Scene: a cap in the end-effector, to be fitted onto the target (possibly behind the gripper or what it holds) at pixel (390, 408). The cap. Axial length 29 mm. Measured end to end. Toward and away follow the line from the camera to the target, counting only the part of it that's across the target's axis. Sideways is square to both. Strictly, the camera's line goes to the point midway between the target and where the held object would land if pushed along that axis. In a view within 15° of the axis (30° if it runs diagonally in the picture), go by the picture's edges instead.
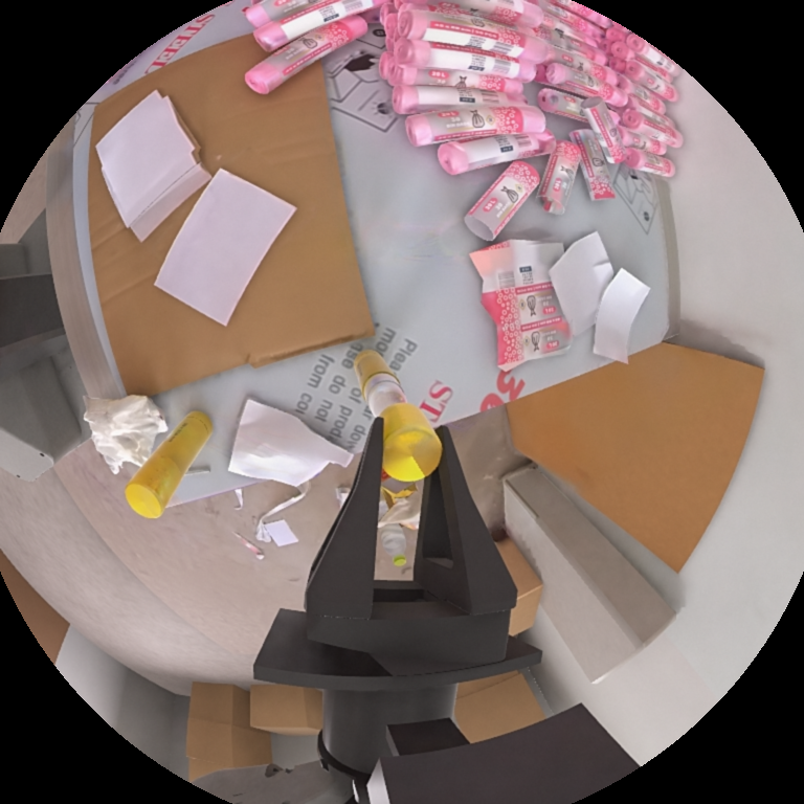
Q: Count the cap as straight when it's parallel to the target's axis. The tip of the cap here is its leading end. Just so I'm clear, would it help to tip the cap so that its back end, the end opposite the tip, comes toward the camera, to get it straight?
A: No
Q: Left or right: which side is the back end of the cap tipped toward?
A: Left
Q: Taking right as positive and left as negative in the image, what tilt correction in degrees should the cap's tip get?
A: -3°
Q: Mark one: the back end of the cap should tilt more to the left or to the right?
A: right
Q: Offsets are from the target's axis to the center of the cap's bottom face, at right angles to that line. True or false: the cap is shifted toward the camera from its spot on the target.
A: False
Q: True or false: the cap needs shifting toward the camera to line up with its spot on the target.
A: True
